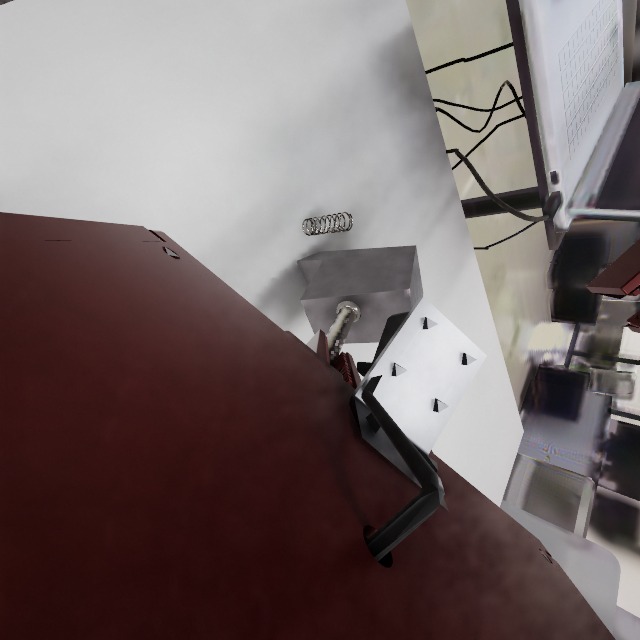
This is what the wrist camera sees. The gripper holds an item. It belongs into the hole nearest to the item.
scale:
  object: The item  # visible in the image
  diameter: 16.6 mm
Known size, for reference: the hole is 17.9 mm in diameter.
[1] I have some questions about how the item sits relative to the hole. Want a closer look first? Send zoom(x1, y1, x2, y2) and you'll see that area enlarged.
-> zoom(300, 280, 400, 380)
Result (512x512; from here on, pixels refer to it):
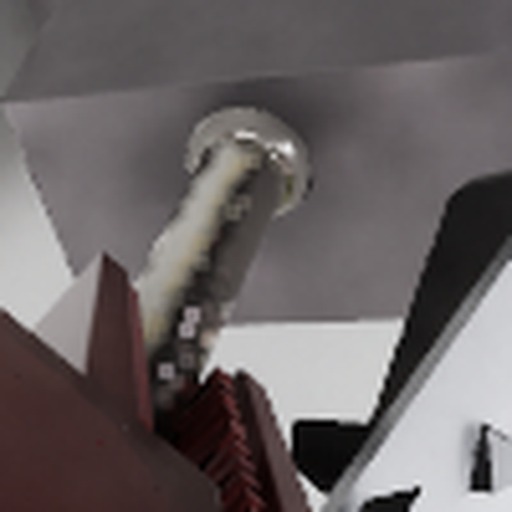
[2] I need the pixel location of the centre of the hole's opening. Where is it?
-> (249, 165)
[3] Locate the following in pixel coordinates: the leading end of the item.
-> (251, 156)
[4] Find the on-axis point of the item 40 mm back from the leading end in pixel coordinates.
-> (154, 356)
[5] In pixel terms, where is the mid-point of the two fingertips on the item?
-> (121, 391)
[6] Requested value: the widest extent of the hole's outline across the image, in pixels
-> 131 px
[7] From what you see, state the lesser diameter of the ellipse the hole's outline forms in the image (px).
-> 100 px
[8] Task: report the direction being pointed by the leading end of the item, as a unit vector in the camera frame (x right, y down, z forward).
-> [0.35, -0.60, 0.72]
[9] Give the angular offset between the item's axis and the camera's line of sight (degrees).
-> 40°
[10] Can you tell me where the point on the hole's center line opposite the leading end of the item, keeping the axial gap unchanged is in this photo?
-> (244, 179)
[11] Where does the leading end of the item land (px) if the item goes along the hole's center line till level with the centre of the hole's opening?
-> (256, 143)
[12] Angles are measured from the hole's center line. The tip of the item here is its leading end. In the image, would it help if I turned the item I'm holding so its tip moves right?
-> No
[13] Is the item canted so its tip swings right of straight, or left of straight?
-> Right
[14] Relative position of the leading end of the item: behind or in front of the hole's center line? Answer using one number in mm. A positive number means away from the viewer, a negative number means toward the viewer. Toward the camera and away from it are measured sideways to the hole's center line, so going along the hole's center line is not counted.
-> -4
